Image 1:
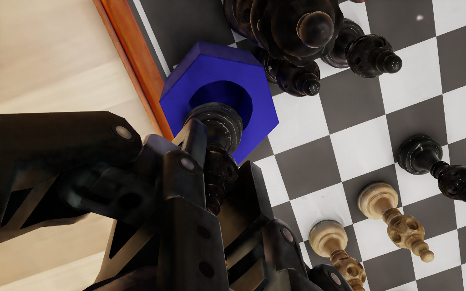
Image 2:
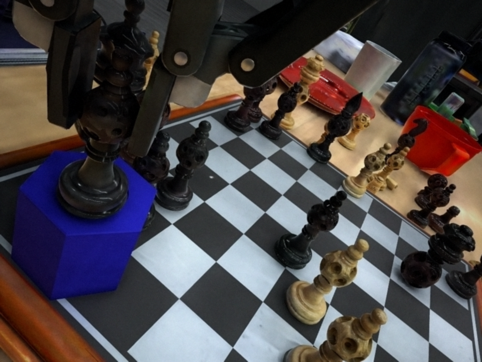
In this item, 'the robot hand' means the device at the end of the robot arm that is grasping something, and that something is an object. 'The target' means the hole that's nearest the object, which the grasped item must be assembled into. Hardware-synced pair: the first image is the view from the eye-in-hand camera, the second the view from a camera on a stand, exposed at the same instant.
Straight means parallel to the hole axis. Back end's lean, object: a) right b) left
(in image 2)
b
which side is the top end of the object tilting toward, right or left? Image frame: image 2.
left
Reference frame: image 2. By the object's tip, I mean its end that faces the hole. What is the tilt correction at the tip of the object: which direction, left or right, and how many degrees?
Left, 3°
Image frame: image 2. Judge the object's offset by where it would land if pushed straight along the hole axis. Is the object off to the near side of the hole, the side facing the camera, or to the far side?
near
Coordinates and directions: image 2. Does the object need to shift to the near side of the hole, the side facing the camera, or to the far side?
far
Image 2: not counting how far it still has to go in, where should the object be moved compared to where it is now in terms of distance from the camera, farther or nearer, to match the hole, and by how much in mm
farther, 8.6 mm
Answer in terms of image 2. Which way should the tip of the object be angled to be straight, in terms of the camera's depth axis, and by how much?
Toward the camera, 3°
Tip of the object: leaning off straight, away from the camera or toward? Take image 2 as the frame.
Away
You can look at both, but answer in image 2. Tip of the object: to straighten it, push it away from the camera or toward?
Toward
